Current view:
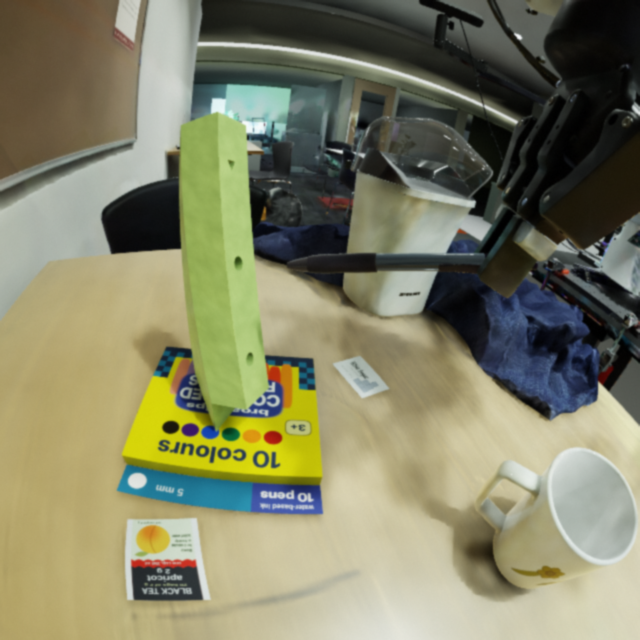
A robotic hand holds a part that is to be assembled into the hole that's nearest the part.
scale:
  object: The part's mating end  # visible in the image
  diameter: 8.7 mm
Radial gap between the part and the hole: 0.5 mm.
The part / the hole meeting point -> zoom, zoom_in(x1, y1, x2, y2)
zoom_in(200, 200, 360, 360)
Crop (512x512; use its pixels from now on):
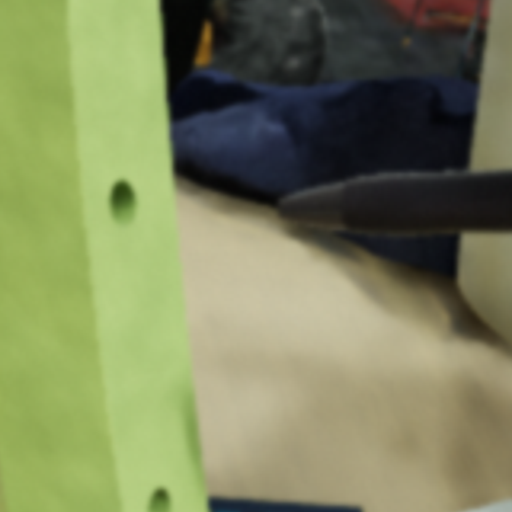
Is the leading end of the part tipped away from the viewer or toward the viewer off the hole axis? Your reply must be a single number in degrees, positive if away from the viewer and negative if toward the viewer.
0
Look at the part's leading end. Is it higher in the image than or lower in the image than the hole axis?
lower
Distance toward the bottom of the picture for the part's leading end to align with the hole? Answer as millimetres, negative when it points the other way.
-3
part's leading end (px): [280, 209]
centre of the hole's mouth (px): [123, 203]
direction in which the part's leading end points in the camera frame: [-0.95, -0.02, 0.32]
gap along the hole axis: 34 mm
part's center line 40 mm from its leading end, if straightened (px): [491, 201]
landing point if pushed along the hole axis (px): [126, 217]
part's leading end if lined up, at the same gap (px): [277, 194]
